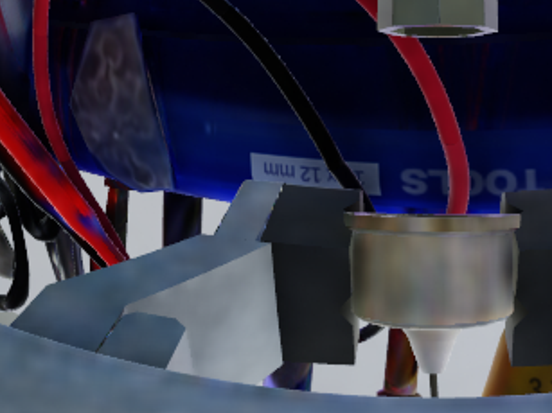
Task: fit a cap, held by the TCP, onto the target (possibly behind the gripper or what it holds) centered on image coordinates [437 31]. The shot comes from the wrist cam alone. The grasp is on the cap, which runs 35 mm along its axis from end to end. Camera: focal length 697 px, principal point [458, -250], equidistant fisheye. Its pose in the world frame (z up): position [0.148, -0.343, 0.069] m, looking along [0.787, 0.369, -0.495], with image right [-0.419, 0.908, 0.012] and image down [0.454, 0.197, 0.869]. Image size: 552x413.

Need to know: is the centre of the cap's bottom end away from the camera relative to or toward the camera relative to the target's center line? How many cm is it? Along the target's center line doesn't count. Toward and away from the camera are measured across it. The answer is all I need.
Away, 0.2 cm
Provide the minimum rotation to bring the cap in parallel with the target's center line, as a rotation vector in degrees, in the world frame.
[-3, 7, 0]
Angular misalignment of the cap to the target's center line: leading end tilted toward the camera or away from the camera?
Away
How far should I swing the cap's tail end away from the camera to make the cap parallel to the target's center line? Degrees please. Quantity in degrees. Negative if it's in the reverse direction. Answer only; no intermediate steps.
7
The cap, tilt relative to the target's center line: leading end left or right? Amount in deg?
Right, 1°
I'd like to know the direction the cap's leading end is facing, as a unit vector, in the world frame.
[0.11, 0.06, -0.99]
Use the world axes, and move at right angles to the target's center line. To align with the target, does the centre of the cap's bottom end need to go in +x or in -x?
-x
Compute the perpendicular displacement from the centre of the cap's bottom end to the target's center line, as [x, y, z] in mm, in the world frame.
[-2.0, 0.0, 0.0]
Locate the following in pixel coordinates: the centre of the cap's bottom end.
[432, 215]
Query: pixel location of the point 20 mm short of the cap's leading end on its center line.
[432, 377]
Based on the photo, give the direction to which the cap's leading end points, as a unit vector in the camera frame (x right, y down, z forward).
[-0.01, -0.80, 0.60]
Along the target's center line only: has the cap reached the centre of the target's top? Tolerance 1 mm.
No
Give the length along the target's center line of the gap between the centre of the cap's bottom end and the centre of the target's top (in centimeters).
2.2 cm
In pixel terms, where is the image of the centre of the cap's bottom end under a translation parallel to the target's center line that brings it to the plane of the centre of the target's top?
[431, 33]
